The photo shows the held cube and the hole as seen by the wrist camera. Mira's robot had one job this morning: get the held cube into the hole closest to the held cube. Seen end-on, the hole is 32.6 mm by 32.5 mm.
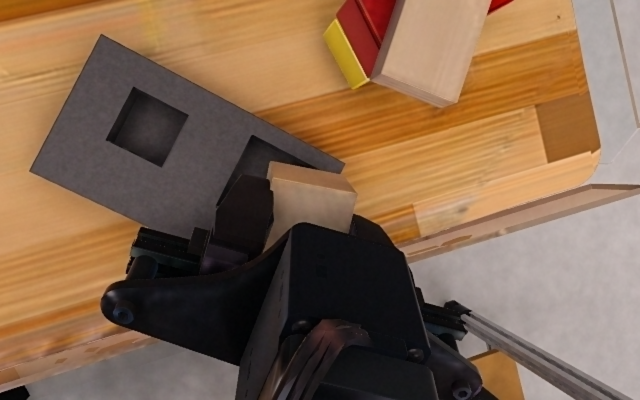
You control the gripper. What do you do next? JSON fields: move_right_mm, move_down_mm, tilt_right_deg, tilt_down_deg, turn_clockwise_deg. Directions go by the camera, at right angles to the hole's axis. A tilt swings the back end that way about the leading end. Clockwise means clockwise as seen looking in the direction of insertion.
{"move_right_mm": -10.8, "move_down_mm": -5.6, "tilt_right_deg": 4, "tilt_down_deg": -12, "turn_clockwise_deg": 16}

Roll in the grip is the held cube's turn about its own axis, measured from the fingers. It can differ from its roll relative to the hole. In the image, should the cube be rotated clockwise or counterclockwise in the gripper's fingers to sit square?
clockwise

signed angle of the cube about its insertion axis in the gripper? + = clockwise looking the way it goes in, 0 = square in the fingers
-6°
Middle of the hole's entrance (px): (269, 189)
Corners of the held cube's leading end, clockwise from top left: (269, 160), (344, 174), (327, 245), (255, 232)
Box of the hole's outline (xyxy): [214, 134, 323, 242]
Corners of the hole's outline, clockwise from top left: (251, 134), (323, 171), (287, 242), (214, 207)
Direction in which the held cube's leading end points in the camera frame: [-0.12, -0.26, 0.96]

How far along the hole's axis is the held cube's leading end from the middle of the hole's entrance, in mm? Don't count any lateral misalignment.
Can't tell exactly when looking along the axis: roughly 0 to 19 mm. A side view would settle it.
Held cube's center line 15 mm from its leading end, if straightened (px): (305, 206)
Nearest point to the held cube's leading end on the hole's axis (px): (271, 189)
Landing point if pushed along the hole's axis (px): (296, 202)
